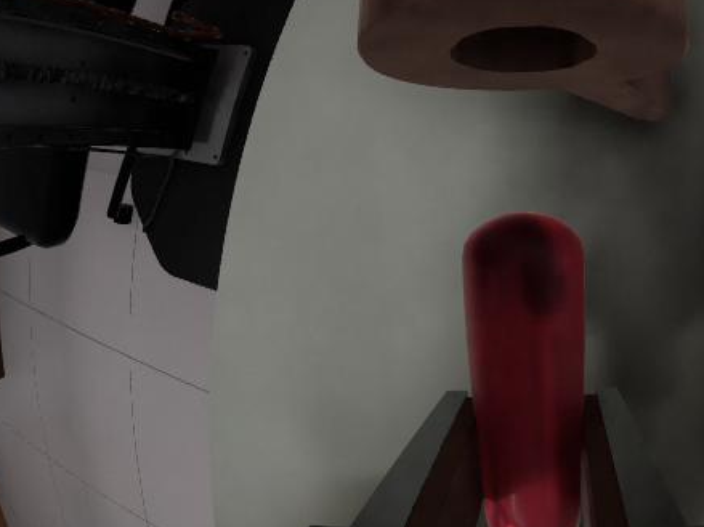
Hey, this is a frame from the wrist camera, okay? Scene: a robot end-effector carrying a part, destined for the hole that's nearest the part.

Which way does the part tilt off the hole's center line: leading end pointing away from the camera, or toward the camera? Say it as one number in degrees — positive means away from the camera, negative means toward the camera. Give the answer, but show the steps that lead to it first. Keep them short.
If it were straight, the part would be seen about 89° from end-on
It's seen about 89° from end-on
Its rear end leans 89 - 89 = 0°
Final answer: 0

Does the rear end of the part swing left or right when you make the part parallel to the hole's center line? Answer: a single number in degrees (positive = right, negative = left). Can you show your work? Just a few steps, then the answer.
Leading end at (522,211)
30 mm back along its center line: (527,405)
If it were straight, that would be at (526,404)
The difference has a component of 1.1 px right
At about 6.28 px/mm, that's 1.1 / 6.28 = 0.2 mm
Its rear end leans asin(0.2 / 30) = 0° that way
Final answer: 0

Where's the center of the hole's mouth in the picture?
(523,52)

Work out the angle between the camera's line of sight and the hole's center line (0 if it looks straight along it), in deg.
70°

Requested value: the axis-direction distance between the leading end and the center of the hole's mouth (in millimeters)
23.7 mm
